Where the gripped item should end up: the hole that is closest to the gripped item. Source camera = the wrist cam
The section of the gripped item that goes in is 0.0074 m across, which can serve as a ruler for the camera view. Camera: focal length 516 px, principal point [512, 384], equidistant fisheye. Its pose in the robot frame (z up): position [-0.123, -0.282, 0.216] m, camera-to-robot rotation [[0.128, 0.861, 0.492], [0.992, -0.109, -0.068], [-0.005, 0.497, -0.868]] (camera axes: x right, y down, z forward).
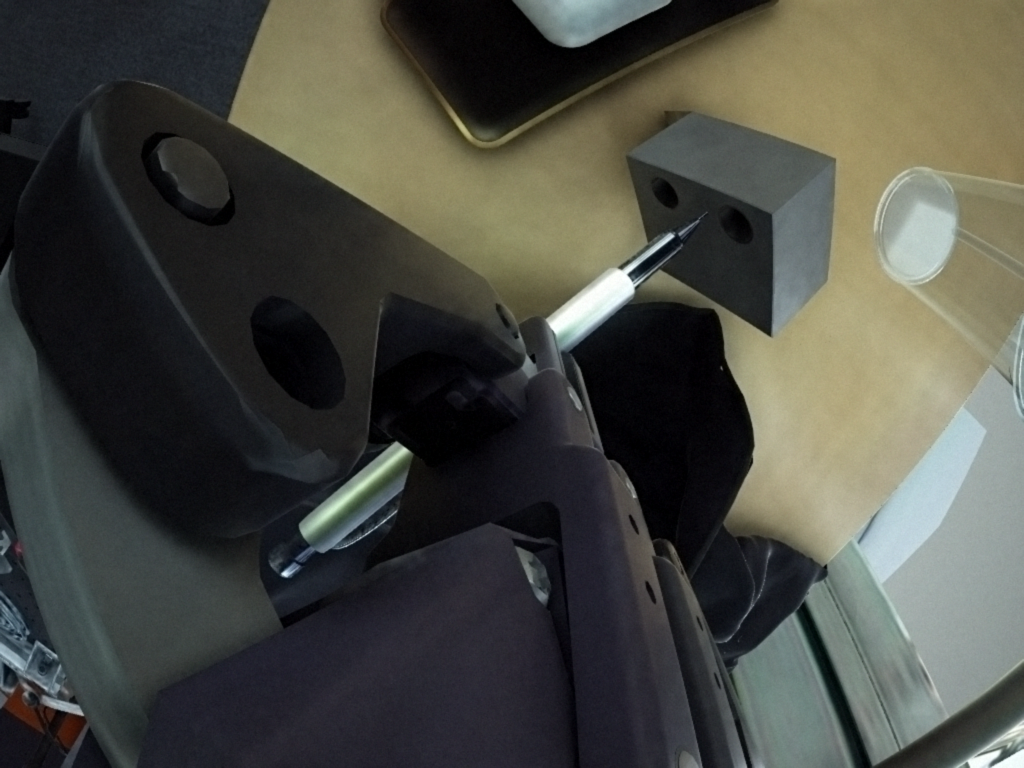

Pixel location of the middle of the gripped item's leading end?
[706, 213]
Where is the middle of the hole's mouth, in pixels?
[735, 224]
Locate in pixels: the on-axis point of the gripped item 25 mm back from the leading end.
[648, 261]
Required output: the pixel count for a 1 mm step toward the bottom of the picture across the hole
3.6
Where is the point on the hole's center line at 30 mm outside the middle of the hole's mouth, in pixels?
[663, 284]
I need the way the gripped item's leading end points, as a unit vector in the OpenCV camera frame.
[0.76, -0.63, 0.13]
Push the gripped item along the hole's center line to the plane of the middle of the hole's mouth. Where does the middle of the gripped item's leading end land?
[711, 209]
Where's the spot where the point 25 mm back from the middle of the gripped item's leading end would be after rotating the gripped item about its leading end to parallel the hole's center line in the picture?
[646, 261]
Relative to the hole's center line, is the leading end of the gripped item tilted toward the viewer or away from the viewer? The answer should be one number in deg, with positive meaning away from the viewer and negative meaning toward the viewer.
1
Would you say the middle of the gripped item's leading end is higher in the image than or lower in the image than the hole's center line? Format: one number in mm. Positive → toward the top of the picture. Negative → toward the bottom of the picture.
7.4
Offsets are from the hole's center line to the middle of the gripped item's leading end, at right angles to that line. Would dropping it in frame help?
Yes
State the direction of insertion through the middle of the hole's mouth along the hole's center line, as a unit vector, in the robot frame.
[-0.39, 0.83, -0.41]
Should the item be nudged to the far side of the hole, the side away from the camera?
No
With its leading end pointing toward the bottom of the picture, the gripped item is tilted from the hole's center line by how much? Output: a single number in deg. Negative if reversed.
-1
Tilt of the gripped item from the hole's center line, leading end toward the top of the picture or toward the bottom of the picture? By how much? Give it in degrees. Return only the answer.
up, 1°
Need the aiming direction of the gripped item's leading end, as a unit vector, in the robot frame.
[-0.38, 0.82, -0.44]
